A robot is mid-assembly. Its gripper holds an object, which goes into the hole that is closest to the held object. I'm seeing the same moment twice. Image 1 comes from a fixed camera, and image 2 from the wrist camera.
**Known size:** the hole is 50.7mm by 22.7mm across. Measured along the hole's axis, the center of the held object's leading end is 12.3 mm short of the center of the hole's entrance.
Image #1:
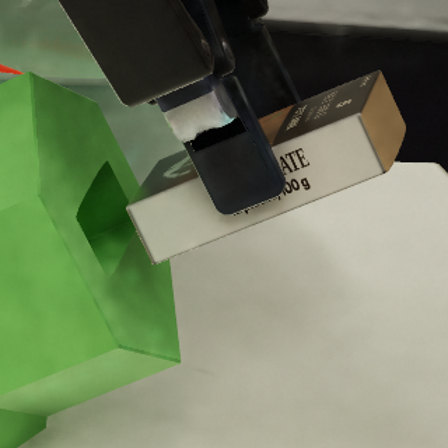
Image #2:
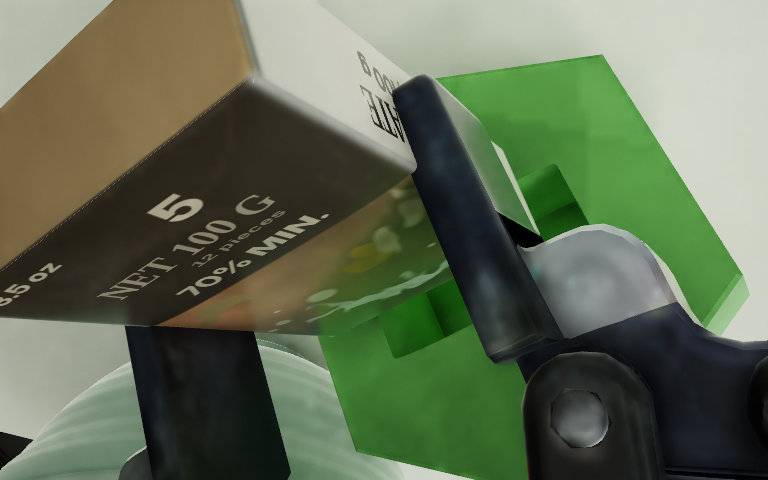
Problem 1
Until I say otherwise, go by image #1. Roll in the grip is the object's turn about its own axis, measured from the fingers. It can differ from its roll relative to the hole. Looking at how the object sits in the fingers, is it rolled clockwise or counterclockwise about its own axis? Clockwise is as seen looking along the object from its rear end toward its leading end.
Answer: Clockwise
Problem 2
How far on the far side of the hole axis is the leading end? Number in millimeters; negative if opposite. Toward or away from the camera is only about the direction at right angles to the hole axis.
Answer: +6.4
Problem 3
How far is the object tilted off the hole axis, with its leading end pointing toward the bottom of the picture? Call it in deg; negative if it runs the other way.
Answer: -1
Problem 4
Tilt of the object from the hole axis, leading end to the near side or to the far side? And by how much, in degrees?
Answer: 0°
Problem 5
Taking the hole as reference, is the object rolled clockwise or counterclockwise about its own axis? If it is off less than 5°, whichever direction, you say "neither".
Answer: neither
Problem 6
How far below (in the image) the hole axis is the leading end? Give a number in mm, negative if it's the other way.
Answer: +4.1
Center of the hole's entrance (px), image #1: (107, 218)
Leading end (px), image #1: (156, 213)
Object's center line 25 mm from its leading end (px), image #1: (231, 182)
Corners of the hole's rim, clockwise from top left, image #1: (106, 157), (139, 222), (109, 282), (74, 214)
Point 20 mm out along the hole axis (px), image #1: (167, 193)
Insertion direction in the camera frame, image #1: [-0.87, 0.37, 0.33]
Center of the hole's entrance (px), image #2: (470, 264)
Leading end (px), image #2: (413, 245)
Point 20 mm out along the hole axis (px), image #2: (426, 252)
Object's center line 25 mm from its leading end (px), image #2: (341, 222)
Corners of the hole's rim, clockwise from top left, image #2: (361, 273), (552, 157), (606, 254), (395, 363)
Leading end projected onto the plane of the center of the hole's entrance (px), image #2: (440, 253)
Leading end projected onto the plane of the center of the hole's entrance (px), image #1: (119, 228)
